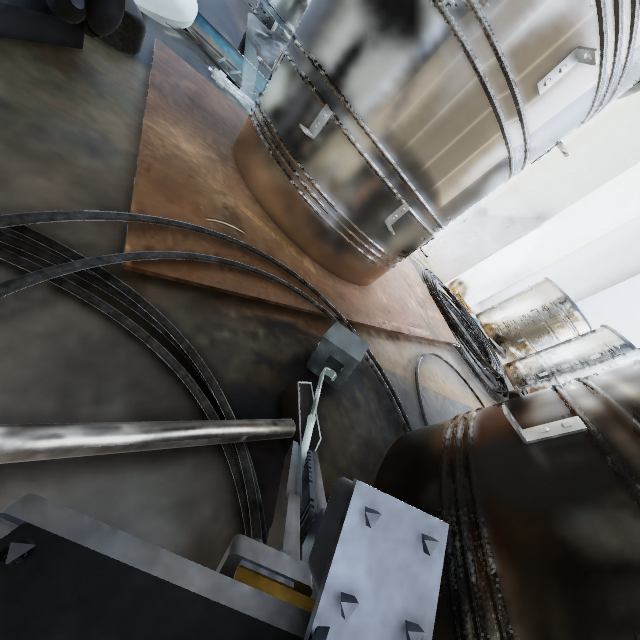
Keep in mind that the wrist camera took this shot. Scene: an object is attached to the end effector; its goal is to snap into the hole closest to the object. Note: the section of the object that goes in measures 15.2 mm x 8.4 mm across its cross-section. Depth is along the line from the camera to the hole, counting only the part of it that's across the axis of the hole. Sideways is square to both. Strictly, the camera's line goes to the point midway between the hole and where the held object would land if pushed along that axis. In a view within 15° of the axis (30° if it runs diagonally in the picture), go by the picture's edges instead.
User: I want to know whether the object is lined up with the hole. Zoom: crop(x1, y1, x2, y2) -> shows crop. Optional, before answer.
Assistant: crop(290, 320, 390, 420)
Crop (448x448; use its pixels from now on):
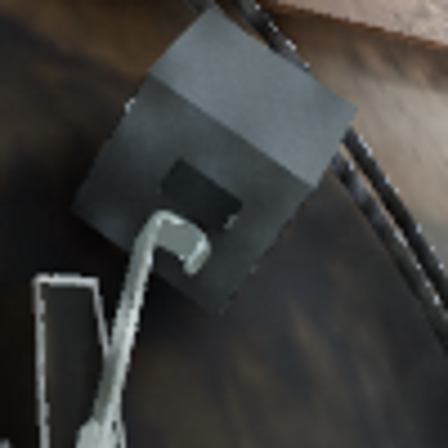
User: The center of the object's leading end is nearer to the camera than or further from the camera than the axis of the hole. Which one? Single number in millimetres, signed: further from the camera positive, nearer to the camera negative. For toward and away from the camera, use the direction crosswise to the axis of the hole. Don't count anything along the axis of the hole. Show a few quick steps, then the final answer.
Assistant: Leading end at [175, 231], hole at [200, 196]
Gap along the axis ≈ 13.2 mm
Pushed straight in, it lands at [196, 202]
Its miss has a component of 6.3 px further from the camera
Scale that way ≈ 3.36 px/mm
Offset = 6.3 / 3.36 = 1.9 mm
Final answer: 1.9
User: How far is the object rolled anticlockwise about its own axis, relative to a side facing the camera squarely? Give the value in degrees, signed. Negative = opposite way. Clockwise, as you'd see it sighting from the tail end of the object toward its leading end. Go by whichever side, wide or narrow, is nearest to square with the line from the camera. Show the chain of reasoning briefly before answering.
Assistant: Across its leading end, its midline runs from [151, 219] to [199, 243]
Square to the camera, that would run from [149, 225] to [202, 237]
So it's rolled about 18° clockwise
Final answer: -18
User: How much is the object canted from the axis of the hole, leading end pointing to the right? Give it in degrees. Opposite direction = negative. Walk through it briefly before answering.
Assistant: Leading end at [175, 231]
50 mm back along its center line: [142, 396]
If it were straight, that would be at [76, 370]
The difference has a component of 68.8 px to the right
At about 5.42 px/mm, that's 68.8 / 5.42 = 12.7 mm
Its tail end leans asin(12.7 / 50) = 15° that way, so its leading end points to the left
Final answer: -15
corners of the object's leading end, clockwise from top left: [160, 206], [208, 230], [190, 255], [143, 231]
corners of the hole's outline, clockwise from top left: [178, 156], [244, 203], [221, 236], [156, 190]
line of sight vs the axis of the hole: 38°
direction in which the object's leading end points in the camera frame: [0.16, -0.43, 0.89]
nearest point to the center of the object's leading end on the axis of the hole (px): [179, 226]
